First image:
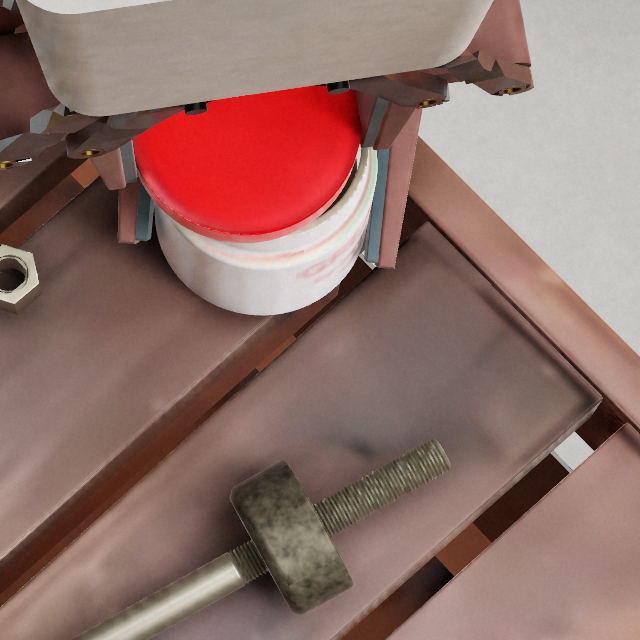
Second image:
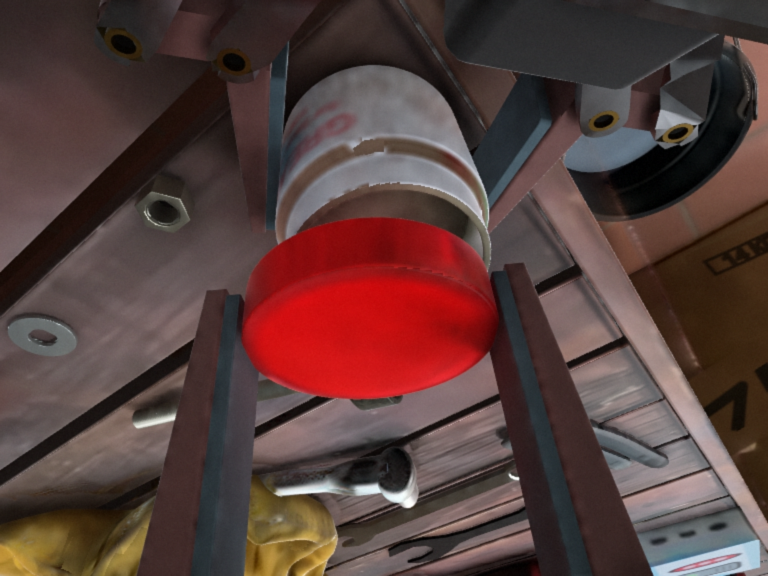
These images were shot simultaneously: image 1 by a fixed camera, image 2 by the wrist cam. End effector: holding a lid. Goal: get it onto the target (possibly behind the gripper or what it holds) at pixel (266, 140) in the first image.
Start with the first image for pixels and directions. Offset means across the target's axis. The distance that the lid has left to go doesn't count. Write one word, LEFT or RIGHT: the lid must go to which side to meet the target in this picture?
RIGHT
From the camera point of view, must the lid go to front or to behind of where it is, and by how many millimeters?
To behind, 1.3 mm
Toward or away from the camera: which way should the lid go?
Away from the camera
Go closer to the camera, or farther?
Farther.
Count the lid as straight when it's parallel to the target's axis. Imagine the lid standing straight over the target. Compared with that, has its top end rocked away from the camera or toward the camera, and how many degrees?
Toward the camera, 9 degrees.
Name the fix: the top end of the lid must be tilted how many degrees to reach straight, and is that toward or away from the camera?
9 degrees away from the camera
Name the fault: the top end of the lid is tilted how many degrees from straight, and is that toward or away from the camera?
9 degrees toward the camera
